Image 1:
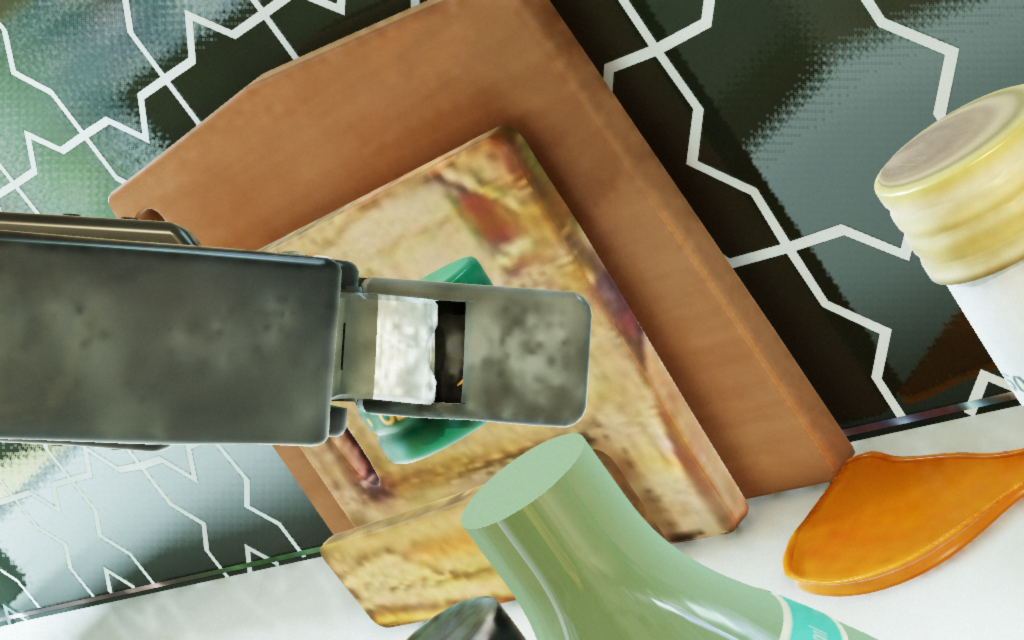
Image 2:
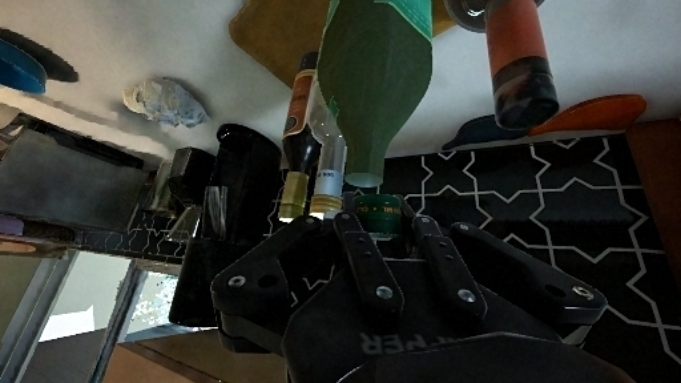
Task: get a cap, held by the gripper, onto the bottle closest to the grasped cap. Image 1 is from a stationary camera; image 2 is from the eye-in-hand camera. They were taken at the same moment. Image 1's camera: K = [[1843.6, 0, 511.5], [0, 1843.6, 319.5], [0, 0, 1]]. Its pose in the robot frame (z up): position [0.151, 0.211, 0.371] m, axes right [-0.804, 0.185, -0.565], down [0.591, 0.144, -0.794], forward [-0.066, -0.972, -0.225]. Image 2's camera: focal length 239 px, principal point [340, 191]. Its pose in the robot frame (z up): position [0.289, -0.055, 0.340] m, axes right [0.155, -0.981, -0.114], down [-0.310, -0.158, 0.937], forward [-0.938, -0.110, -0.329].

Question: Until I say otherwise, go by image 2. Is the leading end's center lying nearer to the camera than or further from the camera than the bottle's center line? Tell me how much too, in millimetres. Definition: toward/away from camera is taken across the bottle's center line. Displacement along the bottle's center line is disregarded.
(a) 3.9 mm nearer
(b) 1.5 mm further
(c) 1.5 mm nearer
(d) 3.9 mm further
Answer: b
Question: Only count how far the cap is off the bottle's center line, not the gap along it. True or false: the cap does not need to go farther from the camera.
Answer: True
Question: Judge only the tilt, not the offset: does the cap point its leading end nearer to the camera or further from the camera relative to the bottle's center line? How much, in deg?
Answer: Nearer, 4°
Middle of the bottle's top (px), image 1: [522, 480]
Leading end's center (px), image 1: [469, 416]
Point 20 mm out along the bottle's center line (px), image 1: [454, 386]
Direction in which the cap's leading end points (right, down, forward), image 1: [0.53, 0.84, 0.14]
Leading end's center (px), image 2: [376, 199]
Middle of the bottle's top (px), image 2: [363, 180]
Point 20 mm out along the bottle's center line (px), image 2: [361, 209]
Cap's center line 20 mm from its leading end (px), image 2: [376, 230]
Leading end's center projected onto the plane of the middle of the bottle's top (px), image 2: [377, 182]
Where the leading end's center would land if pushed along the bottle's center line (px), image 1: [508, 470]
